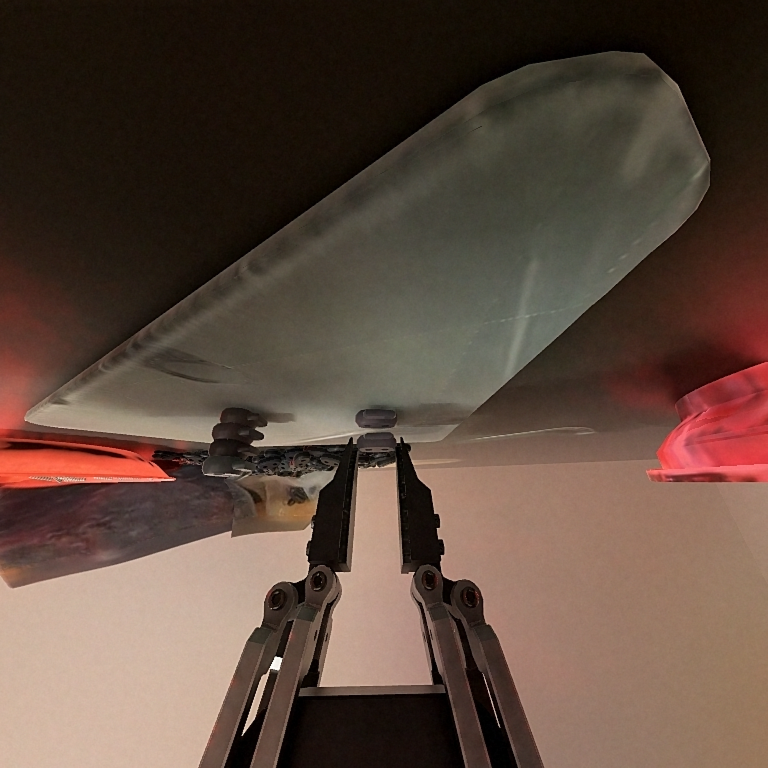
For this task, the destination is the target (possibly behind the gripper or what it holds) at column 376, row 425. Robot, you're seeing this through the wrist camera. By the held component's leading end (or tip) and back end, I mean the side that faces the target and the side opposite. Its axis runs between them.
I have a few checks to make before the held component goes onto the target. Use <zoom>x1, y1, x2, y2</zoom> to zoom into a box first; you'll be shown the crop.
<zoom>320, 380, 420, 480</zoom>
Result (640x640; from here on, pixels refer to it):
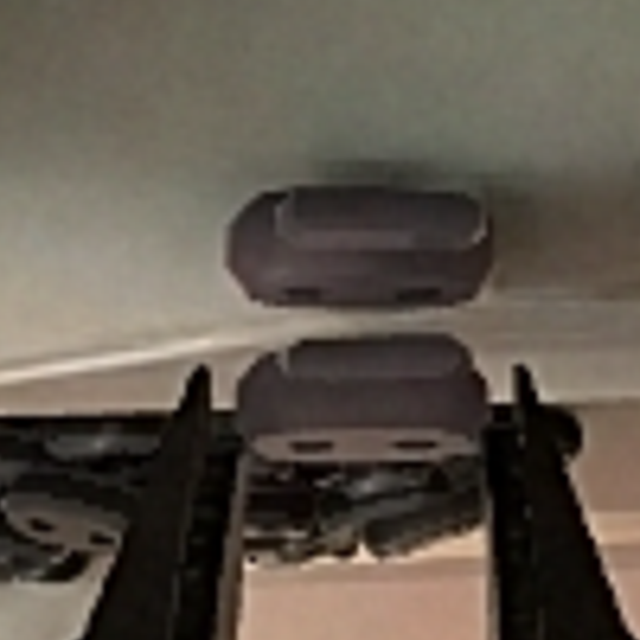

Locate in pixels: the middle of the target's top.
(363, 293)

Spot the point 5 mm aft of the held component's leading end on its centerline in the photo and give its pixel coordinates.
(361, 420)

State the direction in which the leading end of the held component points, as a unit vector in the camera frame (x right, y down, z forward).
[-0.01, -0.88, 0.47]

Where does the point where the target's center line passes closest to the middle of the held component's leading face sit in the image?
(363, 328)

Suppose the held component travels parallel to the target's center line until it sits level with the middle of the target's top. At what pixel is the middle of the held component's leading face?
(361, 332)

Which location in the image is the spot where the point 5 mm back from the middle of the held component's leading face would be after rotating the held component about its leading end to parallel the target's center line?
(362, 421)

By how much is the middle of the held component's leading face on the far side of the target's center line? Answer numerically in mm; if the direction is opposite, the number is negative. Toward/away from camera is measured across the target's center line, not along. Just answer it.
14

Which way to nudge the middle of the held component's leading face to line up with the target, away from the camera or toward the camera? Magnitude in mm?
14 mm toward

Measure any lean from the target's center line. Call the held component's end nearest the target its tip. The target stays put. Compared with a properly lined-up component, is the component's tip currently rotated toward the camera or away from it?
The tip is rotated 5° away from the camera.

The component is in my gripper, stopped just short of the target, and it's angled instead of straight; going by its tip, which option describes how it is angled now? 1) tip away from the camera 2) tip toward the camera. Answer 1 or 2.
1
